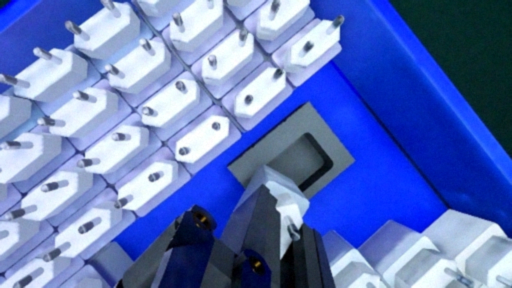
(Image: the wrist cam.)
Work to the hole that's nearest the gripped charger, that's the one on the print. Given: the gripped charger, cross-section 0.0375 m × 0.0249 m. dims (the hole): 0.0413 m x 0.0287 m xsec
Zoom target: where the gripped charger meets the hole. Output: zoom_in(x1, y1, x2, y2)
zoom_in(150, 58, 380, 288)
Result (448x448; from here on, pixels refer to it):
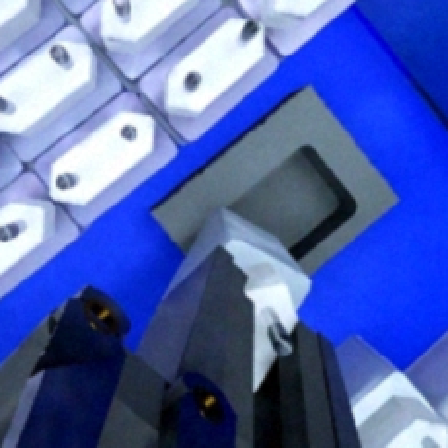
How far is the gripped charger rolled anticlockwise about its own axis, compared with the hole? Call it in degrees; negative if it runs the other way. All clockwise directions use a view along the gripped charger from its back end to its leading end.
22
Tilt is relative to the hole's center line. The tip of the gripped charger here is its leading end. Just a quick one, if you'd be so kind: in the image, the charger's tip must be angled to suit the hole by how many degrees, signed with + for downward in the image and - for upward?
+7°
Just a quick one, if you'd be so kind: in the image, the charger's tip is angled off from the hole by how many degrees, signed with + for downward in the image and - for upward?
-7°
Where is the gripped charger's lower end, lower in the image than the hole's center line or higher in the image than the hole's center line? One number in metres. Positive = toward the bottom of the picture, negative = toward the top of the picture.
0.0182
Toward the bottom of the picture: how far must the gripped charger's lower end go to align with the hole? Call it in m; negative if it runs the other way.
-0.0182
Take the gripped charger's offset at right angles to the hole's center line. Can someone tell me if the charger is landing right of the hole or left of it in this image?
It's landing left of it.
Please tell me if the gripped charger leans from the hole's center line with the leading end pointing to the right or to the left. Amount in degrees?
1 degree right
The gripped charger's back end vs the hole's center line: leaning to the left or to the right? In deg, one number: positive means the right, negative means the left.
-1
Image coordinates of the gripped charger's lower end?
[220, 272]
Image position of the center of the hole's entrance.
[286, 214]
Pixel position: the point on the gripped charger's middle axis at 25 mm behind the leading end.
[229, 298]
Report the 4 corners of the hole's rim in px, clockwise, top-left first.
[210, 220], [308, 140], [361, 208], [265, 288]
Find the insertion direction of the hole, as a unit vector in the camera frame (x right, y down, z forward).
[-0.09, -0.01, 1.00]
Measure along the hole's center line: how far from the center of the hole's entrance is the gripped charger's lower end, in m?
Can't tell exactly from nearly end-on: probably 0.0000 to 0.0200 m. A side view would help.
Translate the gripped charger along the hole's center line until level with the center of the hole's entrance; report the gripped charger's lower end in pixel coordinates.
[219, 271]
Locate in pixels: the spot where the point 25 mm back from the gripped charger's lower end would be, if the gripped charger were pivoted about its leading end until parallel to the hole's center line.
[230, 288]
